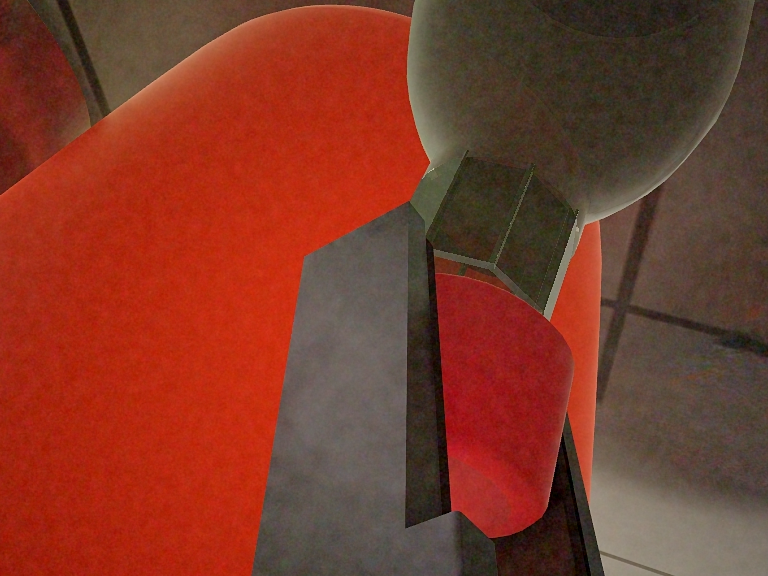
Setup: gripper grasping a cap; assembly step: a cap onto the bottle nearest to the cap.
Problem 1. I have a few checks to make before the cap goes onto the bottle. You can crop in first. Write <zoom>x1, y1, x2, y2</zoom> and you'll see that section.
<zoom>330, 150, 640, 460</zoom>
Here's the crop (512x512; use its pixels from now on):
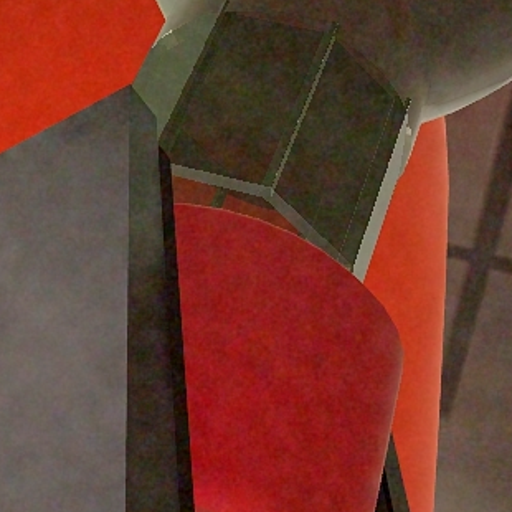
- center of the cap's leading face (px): (217, 310)
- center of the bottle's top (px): (209, 266)
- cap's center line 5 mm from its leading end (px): (202, 359)
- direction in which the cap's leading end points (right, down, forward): [0.29, -0.77, 0.57]
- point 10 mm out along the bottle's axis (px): (170, 359)
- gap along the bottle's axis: 4.1 mm
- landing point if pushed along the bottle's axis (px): (232, 273)
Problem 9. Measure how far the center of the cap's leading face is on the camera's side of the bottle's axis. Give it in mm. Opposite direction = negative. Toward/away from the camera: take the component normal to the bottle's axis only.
0.4
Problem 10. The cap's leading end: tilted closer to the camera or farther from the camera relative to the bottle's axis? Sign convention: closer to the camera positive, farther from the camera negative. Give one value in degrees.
0
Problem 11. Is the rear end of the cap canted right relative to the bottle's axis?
yes
